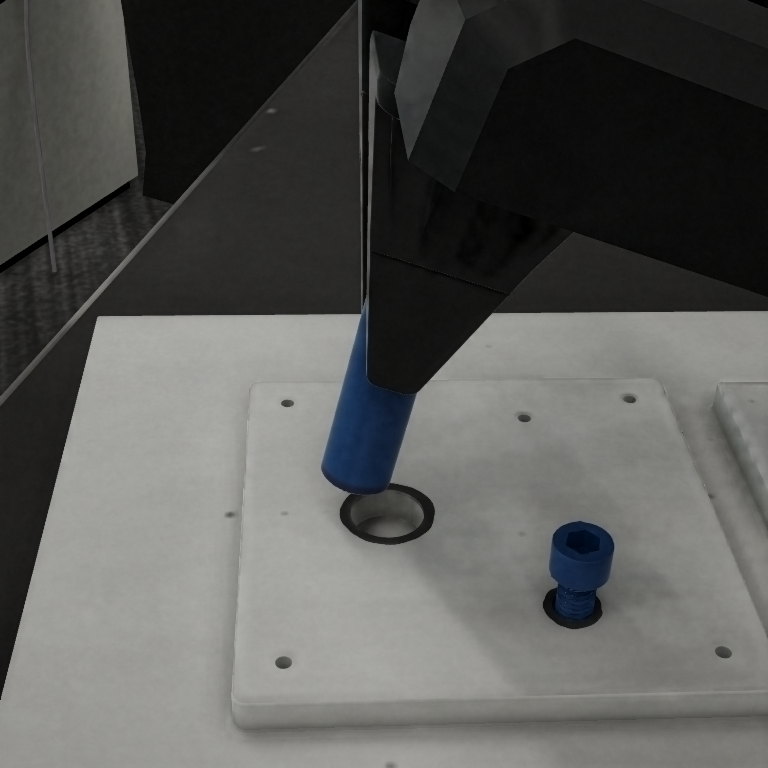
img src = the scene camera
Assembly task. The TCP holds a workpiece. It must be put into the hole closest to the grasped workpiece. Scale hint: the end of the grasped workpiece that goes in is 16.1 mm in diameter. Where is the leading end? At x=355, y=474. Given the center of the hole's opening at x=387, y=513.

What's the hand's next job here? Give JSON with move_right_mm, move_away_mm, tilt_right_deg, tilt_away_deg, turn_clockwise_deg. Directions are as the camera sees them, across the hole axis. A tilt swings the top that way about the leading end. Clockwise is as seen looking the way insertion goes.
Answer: {"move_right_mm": 7.6, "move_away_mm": 2.5, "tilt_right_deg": -13, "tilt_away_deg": -5, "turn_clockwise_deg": 0}
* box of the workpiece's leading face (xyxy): [320, 454, 389, 496]
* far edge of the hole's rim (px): x=387, y=489
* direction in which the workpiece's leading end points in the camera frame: [-0.25, 0.84, 0.48]
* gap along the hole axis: 13.0 mm
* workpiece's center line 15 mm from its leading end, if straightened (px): x=355, y=421
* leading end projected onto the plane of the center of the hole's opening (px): x=354, y=519
